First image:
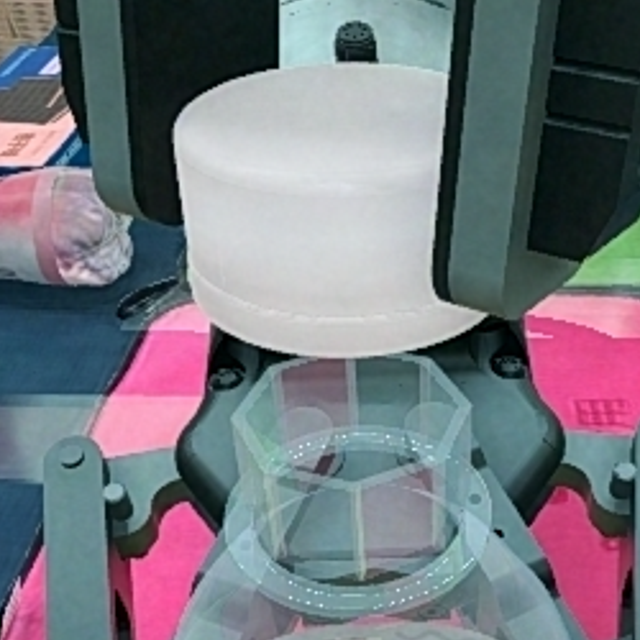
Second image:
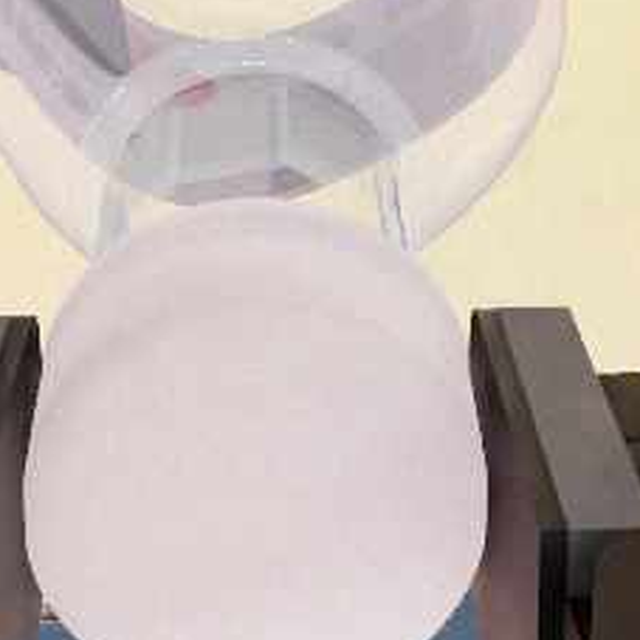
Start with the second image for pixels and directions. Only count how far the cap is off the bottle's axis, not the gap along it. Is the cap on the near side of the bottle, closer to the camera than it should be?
Yes
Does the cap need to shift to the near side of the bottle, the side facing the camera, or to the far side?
far
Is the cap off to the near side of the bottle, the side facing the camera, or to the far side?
near
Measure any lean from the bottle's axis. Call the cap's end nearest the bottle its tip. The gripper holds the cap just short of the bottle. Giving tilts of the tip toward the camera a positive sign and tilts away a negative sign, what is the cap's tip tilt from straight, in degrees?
-3°
